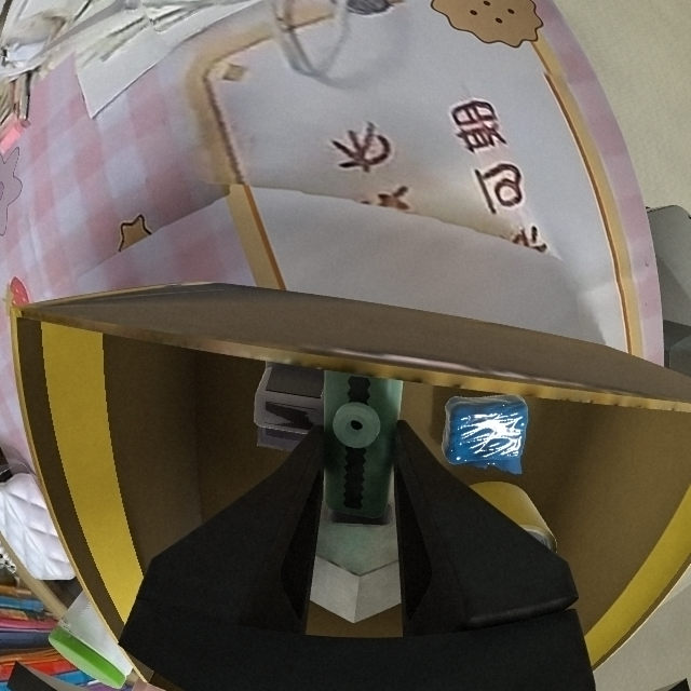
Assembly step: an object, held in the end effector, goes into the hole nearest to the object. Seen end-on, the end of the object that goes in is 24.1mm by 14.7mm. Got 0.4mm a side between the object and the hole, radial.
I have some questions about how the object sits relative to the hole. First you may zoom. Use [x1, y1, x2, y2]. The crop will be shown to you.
[220, 360, 480, 620]
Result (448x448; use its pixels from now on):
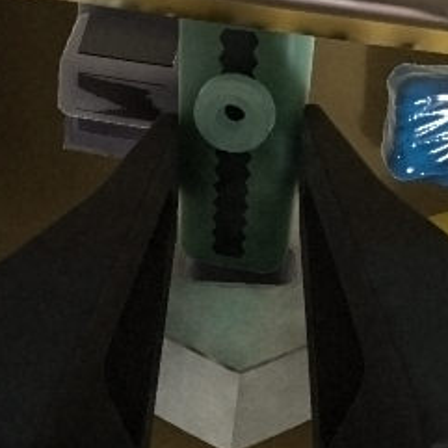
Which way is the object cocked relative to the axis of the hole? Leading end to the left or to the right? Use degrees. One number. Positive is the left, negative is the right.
-0.5
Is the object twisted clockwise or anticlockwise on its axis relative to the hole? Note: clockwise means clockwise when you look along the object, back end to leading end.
clockwise
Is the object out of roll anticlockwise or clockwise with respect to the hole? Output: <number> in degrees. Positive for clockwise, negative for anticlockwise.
12.7
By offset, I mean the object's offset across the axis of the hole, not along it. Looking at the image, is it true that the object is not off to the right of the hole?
Yes
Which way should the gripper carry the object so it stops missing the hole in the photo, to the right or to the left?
It should carry it to the right.
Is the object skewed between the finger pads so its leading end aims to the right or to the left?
left
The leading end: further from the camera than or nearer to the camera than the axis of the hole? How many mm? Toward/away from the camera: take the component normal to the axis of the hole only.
further, 0.3 mm
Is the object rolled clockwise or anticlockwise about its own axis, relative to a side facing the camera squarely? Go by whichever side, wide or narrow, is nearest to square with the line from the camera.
clockwise
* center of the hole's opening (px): [241, 262]
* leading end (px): [234, 254]
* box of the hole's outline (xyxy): [185, 240, 297, 285]
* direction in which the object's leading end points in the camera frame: [-0.04, 0.98, 0.22]
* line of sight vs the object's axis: 50.4°
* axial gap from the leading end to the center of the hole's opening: 2.0 mm
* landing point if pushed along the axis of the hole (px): [234, 261]
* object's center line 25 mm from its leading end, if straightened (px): [241, 162]
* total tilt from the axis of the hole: 0.5°
